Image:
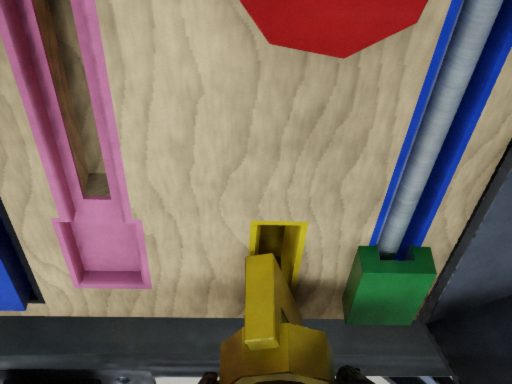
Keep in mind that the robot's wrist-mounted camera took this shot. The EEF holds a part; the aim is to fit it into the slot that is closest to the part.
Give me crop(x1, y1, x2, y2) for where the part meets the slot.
crop(140, 104, 420, 384)
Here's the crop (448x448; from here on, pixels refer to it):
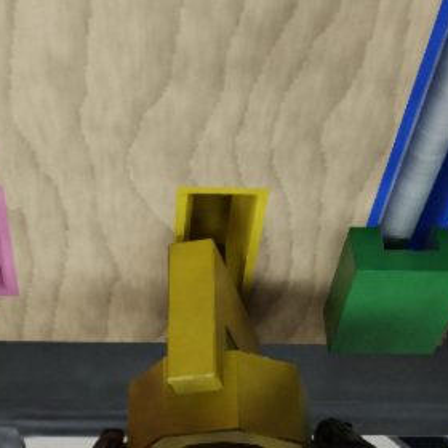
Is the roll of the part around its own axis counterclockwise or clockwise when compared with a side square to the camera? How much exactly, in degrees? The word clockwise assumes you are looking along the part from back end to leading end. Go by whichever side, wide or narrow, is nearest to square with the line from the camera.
counterclockwise, 13°
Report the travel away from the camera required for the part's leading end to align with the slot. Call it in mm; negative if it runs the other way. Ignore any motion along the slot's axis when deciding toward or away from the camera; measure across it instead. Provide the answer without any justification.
-6
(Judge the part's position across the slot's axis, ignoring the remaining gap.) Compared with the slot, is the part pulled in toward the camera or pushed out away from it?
Pushed out
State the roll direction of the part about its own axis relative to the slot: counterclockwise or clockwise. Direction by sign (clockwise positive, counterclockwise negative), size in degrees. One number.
-18
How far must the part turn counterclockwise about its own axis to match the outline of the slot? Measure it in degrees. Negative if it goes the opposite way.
-18
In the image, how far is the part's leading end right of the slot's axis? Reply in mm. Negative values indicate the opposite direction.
+1
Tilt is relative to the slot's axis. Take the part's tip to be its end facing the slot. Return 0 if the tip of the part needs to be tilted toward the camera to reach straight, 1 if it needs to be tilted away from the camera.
1
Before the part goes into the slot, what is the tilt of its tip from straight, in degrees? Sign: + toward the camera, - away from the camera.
+2°
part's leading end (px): (217, 295)
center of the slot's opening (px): (213, 266)
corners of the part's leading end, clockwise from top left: (167, 243), (212, 236), (259, 340), (221, 344)
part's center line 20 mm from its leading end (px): (220, 412)
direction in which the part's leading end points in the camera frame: [0.00, -0.80, 0.60]
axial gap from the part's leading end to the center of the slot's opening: 2 mm
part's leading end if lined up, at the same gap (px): (213, 276)
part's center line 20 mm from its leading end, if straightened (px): (222, 410)
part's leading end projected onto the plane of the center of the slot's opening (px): (217, 286)
